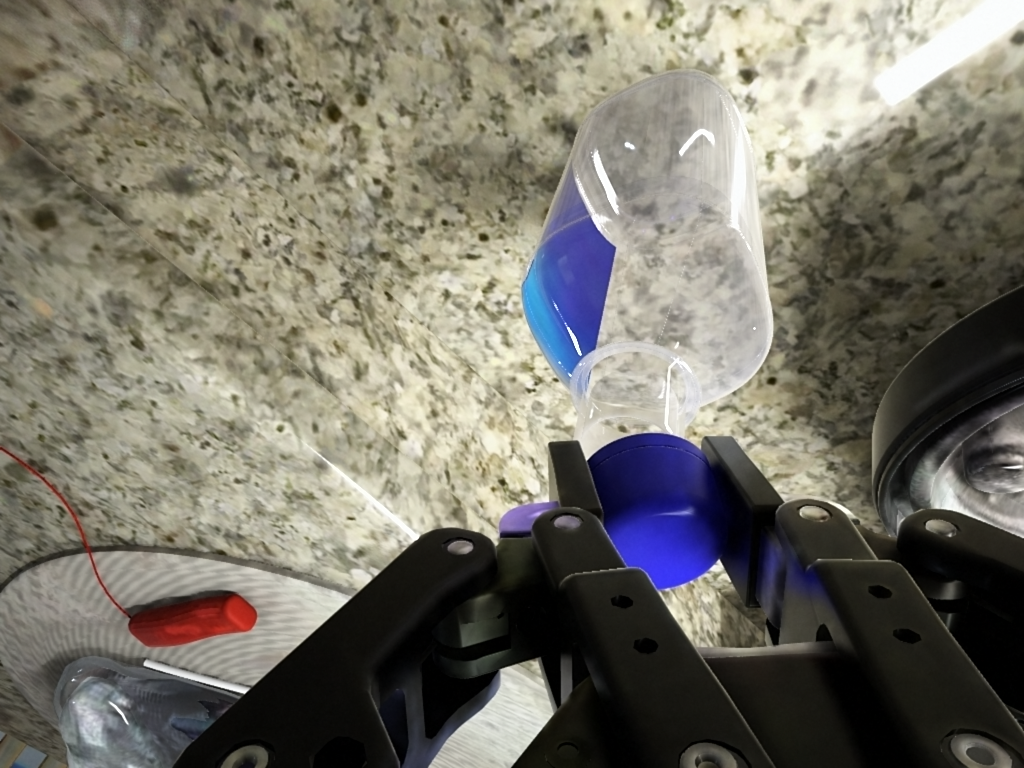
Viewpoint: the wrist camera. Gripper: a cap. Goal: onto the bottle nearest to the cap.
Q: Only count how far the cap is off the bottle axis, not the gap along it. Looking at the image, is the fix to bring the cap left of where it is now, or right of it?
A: The fix is to bring it left.

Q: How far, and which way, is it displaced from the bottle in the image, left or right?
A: 4.3 mm right

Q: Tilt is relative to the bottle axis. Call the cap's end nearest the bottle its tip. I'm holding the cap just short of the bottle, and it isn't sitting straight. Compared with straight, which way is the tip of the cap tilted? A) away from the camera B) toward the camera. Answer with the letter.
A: A

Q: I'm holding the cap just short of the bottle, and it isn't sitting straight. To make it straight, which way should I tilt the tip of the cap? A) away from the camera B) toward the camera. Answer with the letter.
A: B

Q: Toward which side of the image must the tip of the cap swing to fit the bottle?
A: Right

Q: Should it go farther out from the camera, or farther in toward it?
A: Farther in toward the camera, 2.4 mm.

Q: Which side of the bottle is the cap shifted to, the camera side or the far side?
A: The far side, 2.4 mm.
